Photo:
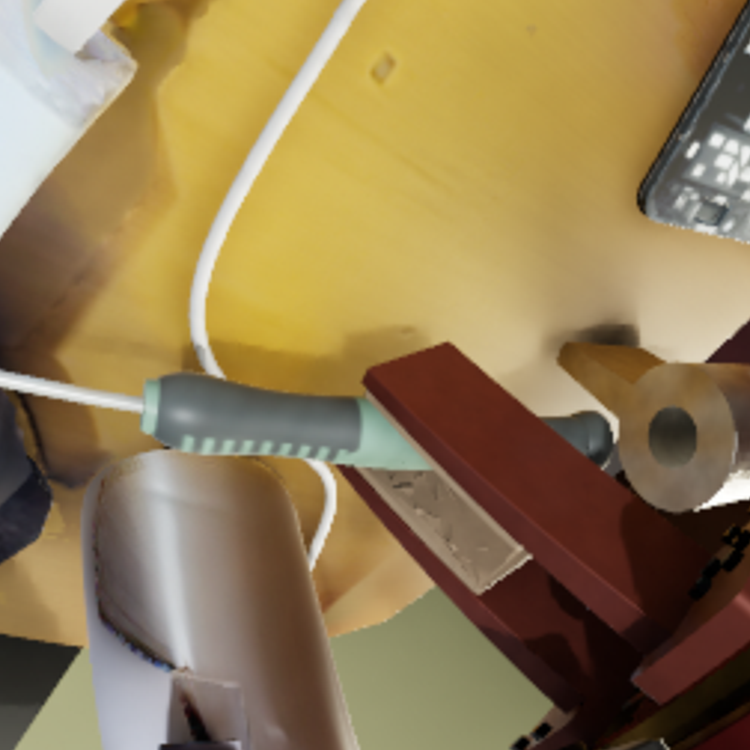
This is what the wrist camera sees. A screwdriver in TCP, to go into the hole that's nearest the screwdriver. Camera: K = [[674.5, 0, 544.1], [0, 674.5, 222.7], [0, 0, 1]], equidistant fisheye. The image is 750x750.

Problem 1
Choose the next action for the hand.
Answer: Tilt the screwdriver's rear end 3 degrees down in the image, pivoting on its leading end. Then slide it straight in.

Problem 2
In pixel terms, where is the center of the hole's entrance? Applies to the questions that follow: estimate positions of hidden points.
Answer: (672, 437)

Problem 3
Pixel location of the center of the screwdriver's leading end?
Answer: (597, 442)

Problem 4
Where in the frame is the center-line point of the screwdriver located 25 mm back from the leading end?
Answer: (508, 440)

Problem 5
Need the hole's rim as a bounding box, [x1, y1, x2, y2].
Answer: [648, 406, 697, 468]

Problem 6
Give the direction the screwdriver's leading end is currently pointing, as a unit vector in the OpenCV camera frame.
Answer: [0.78, 0.22, 0.58]

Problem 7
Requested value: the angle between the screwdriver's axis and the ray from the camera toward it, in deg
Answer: 47

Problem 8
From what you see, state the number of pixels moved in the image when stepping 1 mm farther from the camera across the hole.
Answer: 3.0

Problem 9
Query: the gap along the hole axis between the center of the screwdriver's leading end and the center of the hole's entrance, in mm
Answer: 26.6

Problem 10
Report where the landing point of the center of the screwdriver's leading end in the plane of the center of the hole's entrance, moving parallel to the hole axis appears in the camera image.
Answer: (671, 437)
